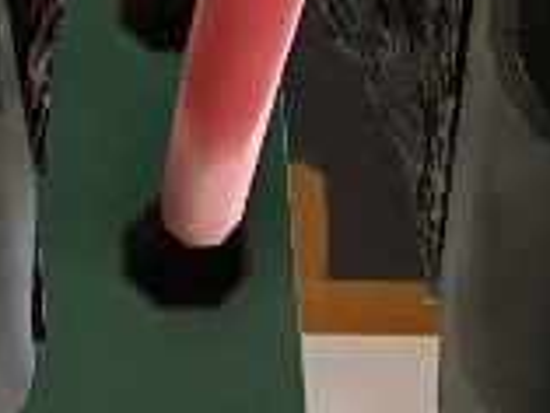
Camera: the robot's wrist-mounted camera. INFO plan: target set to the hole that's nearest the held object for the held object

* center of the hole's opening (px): [185, 252]
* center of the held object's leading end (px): [200, 205]
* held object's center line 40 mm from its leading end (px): [206, 67]
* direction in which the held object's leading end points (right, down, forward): [-0.05, 0.51, 0.86]
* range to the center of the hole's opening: 25.6 cm
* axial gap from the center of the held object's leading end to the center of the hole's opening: 9 mm
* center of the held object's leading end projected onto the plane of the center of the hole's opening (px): [199, 252]
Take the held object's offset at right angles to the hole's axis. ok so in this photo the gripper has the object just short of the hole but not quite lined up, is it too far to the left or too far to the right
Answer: too far to the right
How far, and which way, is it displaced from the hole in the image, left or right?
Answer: 2 mm right
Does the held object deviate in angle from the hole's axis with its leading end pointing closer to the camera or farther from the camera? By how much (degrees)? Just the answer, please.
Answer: farther, 16°
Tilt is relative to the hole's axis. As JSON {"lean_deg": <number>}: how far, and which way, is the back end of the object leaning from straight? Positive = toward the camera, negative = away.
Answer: {"lean_deg": 16}
